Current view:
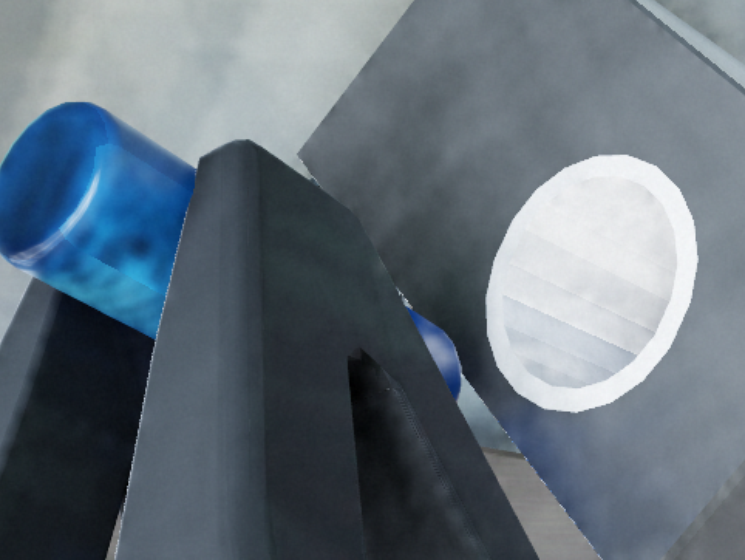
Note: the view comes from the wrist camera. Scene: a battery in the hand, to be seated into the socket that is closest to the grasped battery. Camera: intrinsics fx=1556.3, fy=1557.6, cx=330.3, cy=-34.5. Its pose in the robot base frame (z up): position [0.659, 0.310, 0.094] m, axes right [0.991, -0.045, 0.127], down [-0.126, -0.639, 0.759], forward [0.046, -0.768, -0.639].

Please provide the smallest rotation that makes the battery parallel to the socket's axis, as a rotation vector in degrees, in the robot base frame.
[0, 0, 9]
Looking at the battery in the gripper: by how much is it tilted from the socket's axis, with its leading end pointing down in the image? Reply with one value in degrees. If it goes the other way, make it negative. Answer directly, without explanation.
6
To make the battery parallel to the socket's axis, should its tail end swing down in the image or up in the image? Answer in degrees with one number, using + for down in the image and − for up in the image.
6
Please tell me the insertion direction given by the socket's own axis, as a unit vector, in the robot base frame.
[0.65, -0.76, 0.00]
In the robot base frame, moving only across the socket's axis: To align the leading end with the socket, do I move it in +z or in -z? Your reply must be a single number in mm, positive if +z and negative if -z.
-2.9
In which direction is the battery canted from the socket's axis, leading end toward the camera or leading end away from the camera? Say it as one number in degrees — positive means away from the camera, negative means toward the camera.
7
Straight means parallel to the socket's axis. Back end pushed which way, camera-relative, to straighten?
Away from the camera.
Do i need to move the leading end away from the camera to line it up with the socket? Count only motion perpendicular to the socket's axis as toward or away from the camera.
no
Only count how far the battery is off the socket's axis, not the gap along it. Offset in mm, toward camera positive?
-10.4 mm
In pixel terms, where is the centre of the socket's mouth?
(586, 279)
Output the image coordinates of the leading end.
(411, 392)
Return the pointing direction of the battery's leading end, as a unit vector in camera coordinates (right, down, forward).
[0.55, 0.48, 0.68]
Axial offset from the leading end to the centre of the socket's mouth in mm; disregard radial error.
2.0 mm
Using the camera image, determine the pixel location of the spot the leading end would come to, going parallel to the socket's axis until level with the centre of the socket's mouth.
(428, 398)
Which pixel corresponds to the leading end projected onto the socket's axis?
(570, 271)
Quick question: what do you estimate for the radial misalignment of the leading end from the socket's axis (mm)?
16.6 mm
